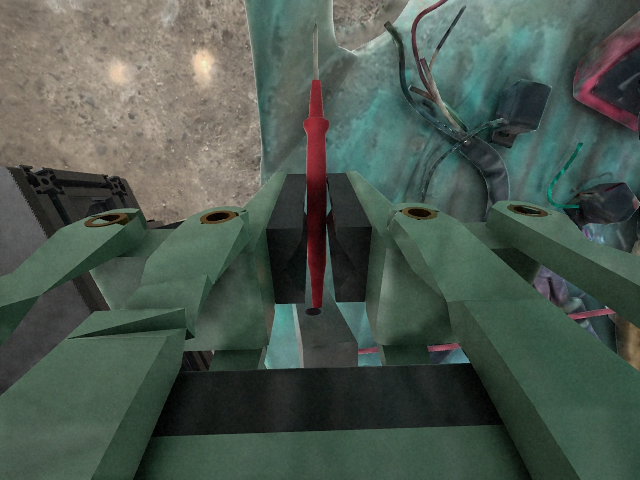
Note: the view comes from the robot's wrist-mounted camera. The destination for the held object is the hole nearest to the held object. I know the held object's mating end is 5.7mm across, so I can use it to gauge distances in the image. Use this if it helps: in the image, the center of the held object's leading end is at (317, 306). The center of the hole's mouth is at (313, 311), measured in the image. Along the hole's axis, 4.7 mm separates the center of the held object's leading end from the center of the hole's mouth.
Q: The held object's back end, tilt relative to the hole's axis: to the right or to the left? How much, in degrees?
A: right, 1.6 degrees
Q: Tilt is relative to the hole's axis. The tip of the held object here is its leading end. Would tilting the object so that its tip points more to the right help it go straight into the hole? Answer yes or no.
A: yes
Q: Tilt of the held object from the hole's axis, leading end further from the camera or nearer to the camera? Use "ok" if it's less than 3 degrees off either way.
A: nearer
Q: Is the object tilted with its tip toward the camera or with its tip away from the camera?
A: It's tilted 7.0° with its tip toward the camera.
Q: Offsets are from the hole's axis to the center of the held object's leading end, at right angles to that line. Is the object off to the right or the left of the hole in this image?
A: The right
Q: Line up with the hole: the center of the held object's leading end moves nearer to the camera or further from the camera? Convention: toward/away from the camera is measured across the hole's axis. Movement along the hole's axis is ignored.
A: further
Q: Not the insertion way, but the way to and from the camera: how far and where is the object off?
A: 5.4 mm too close to the camera
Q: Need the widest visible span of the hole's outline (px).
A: 17 px
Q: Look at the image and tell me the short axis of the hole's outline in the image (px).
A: 8 px
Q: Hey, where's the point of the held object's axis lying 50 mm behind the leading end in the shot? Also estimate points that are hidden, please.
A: (316, 181)
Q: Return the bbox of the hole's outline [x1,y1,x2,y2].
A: [304, 307, 321, 315]
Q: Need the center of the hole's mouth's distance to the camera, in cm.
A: 10.9 cm
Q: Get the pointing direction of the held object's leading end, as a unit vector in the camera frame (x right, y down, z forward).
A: [0.01, 1.00, 0.04]
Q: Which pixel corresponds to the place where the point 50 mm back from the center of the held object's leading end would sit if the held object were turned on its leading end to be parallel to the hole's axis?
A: (313, 179)
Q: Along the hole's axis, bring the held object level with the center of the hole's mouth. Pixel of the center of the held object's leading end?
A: (317, 317)
